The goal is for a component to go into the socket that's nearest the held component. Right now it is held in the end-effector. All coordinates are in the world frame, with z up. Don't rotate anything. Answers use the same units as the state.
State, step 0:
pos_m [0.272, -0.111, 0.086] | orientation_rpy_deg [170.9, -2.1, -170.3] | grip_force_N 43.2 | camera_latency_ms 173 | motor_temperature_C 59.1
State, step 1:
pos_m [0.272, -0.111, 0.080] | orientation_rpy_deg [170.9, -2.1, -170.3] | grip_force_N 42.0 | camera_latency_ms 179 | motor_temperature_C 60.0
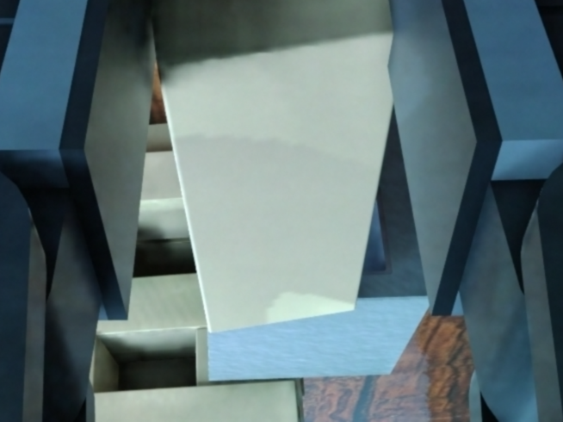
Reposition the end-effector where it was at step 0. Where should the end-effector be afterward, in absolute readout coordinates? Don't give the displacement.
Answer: [0.272, -0.111, 0.086]
